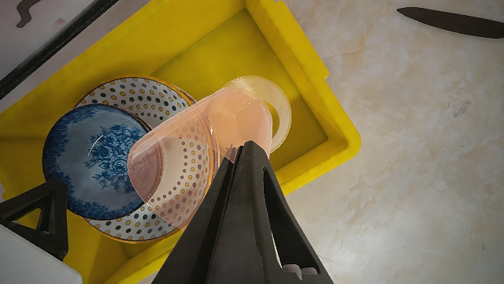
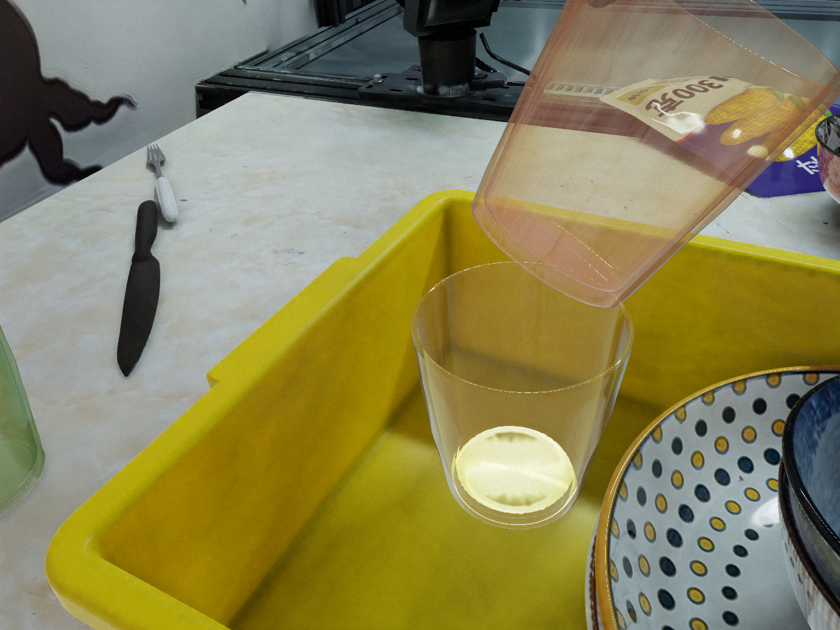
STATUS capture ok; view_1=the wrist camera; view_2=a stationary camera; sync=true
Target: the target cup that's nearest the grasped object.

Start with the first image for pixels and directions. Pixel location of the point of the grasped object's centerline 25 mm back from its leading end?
[228, 134]
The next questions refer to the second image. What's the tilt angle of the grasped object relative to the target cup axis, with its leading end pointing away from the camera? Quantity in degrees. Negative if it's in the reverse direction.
-14
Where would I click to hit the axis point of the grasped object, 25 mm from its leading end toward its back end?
[586, 195]
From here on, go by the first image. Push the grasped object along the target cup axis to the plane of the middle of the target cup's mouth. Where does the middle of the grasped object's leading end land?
[243, 122]
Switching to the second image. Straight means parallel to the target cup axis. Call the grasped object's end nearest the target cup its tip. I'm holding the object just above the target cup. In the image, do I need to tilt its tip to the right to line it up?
Yes
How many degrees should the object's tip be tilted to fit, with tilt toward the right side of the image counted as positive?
31°
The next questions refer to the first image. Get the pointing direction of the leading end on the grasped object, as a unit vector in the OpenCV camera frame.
[0.26, -0.55, 0.79]
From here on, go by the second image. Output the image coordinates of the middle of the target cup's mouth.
[520, 319]
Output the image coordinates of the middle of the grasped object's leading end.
[543, 254]
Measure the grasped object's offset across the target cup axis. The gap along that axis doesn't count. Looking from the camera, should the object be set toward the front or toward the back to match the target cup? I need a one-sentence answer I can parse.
It should be set toward the back.
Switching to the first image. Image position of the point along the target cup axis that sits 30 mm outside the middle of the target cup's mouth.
[244, 114]
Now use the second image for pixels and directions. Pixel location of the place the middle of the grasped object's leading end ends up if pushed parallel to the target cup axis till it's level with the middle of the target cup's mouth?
[539, 322]
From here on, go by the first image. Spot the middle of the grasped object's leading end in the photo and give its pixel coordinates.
[238, 120]
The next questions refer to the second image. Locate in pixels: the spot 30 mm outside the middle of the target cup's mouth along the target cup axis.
[522, 252]
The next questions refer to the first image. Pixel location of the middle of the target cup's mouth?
[249, 117]
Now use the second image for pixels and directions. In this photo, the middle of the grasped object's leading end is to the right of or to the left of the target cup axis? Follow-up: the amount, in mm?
7.3 mm right
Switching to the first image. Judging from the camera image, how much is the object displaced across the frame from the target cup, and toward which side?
5.7 mm toward the left
